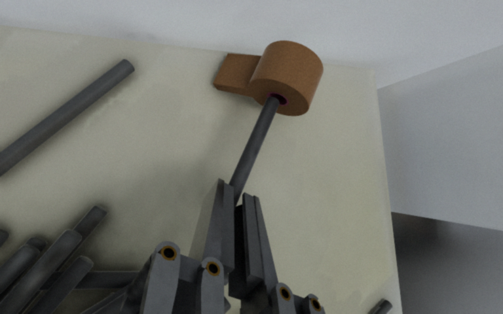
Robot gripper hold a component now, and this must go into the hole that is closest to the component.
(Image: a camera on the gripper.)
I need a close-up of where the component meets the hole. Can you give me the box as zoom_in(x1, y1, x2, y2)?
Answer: zoom_in(220, 40, 320, 140)
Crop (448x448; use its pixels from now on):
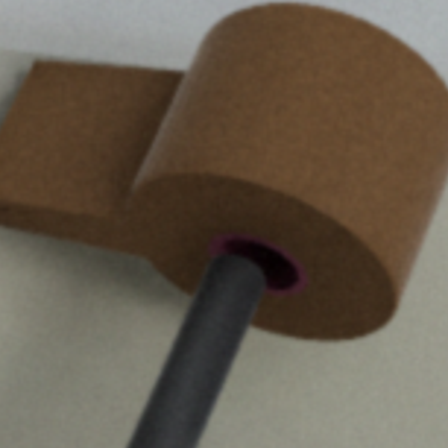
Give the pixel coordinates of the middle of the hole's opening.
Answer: [257, 265]
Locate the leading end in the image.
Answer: [239, 268]
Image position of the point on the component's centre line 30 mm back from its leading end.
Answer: [176, 412]
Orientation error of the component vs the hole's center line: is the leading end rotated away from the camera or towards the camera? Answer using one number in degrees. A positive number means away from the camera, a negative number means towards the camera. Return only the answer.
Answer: 4
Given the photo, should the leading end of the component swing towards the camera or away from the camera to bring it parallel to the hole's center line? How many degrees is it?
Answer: Towards, 4°
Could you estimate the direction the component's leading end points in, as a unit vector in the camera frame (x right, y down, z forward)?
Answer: [0.38, -0.88, 0.28]
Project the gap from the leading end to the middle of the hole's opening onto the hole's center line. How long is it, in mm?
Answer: 2 mm
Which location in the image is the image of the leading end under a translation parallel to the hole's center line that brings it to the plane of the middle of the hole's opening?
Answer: [243, 259]
